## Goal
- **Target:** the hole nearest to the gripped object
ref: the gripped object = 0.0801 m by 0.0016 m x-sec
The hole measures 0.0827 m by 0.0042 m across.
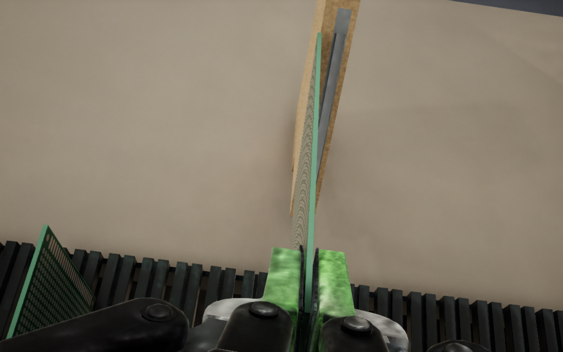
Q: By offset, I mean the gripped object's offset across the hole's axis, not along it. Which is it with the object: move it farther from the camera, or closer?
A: Move it farther from the camera, 2.5 mm.
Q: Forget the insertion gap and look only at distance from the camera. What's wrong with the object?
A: Too close to the camera.
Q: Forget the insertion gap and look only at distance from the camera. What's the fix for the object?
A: Move it away from the camera.
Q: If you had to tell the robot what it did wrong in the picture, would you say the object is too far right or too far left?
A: I'd say it's too far left.
